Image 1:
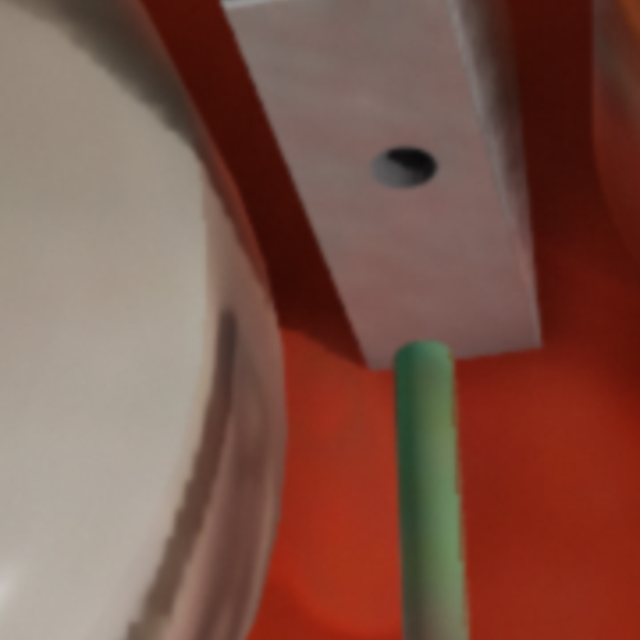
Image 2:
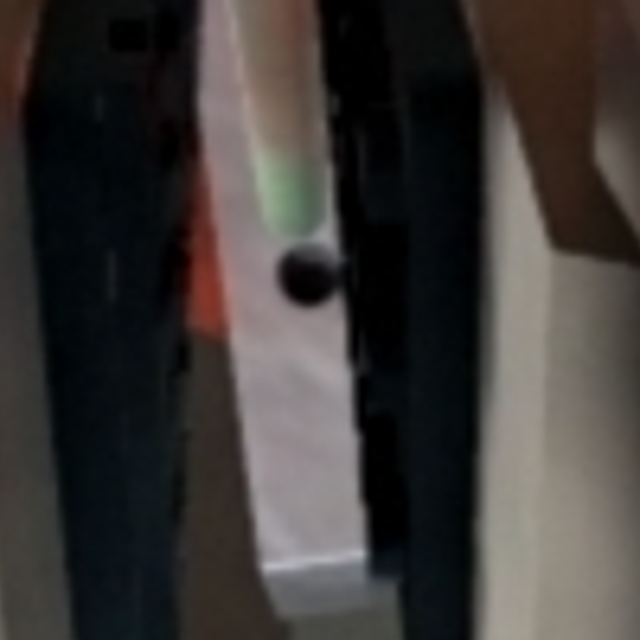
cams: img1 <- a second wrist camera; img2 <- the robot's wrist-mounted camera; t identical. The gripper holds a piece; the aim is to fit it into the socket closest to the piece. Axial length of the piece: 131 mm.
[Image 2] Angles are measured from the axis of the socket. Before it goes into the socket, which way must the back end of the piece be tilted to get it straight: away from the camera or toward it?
The back end must be tilted 4° away from the camera.
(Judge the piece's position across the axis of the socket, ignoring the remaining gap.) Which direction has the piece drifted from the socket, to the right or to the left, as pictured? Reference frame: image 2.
It has drifted to the left.
